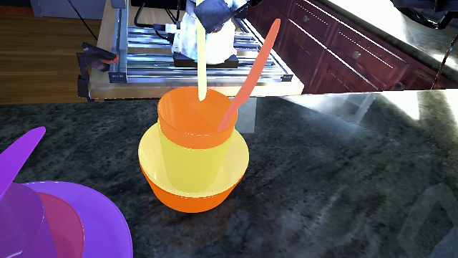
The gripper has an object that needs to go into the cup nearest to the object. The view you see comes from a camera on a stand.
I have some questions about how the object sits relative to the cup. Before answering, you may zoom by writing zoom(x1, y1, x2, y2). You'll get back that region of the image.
zoom(120, 0, 300, 180)
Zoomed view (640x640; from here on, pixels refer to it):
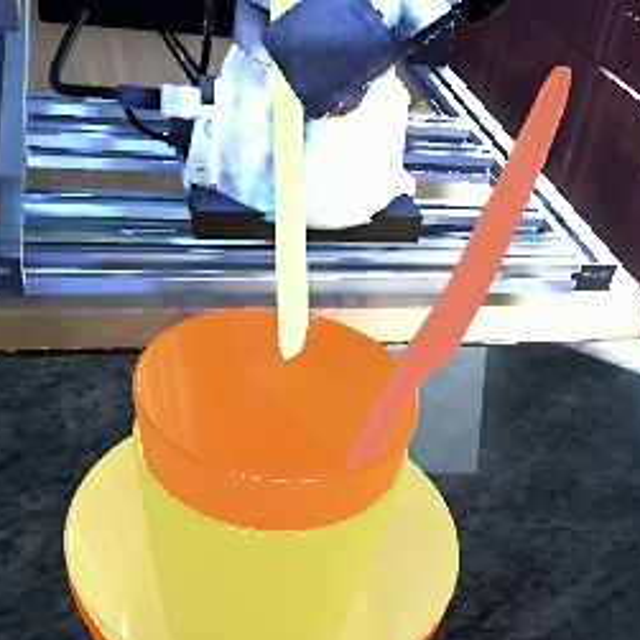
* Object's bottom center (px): (291, 356)
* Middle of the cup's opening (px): (280, 385)
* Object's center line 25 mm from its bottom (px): (288, 265)
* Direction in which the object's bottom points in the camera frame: [-0.02, 0.87, 0.50]
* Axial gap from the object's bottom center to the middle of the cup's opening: 7 mm
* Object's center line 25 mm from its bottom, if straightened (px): (300, 274)
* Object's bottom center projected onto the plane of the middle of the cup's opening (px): (289, 377)
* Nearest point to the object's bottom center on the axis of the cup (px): (282, 364)
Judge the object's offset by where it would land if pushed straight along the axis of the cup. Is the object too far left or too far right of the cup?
right
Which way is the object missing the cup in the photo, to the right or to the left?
It's missing it to the right.
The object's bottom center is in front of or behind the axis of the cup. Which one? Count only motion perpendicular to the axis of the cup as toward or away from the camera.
Behind
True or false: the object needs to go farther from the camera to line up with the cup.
False
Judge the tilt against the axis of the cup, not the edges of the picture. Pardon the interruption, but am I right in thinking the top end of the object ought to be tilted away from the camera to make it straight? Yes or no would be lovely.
No
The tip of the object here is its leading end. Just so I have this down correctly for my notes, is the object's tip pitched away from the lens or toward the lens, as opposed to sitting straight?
Toward
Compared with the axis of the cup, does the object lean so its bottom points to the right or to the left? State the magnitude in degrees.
7.6° right
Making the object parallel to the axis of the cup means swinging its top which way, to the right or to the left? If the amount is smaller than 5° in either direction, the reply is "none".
Right
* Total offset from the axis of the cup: 5 mm
